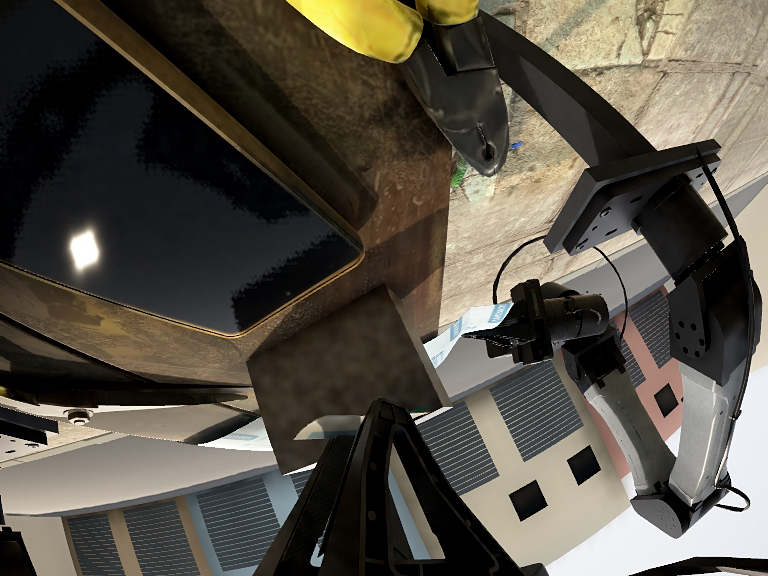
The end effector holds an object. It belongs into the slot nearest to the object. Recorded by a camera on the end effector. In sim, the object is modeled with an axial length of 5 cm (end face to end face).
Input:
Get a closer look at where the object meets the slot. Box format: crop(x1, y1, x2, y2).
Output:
crop(230, 280, 480, 530)
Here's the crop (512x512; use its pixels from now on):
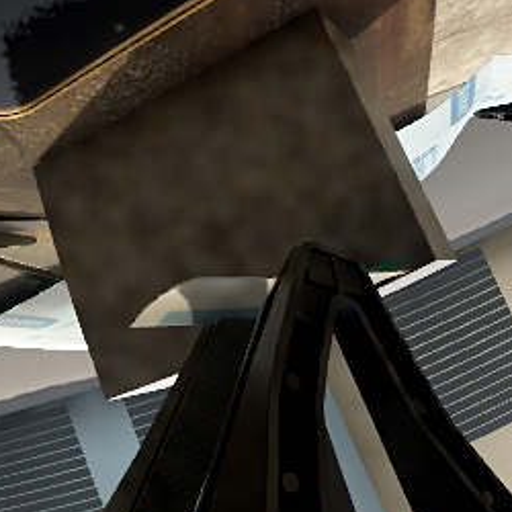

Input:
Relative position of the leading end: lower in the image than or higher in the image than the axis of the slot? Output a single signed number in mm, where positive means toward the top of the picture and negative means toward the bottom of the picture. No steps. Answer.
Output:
-2

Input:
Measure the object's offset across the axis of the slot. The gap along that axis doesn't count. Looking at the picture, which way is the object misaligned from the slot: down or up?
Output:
Down

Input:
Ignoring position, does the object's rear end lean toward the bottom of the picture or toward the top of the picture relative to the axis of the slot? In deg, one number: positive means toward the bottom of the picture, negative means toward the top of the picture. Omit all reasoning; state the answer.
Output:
+1

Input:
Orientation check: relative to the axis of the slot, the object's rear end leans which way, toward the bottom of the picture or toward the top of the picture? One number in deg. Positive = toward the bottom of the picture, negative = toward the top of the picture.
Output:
+1

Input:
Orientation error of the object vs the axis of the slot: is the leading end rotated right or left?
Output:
Right

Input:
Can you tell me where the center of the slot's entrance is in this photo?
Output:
[360, 278]

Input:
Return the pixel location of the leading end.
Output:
[369, 289]

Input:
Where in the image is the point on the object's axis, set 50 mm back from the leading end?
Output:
[161, 299]

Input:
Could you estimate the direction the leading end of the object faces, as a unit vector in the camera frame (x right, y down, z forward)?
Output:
[0.71, 0.21, 0.67]

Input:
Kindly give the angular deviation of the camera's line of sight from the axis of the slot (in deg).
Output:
16°

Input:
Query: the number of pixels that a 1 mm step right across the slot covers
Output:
4.0

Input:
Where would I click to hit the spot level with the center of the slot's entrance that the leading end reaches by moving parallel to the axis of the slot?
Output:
[399, 285]

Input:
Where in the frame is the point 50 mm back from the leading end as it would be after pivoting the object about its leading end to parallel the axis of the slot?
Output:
[278, 299]
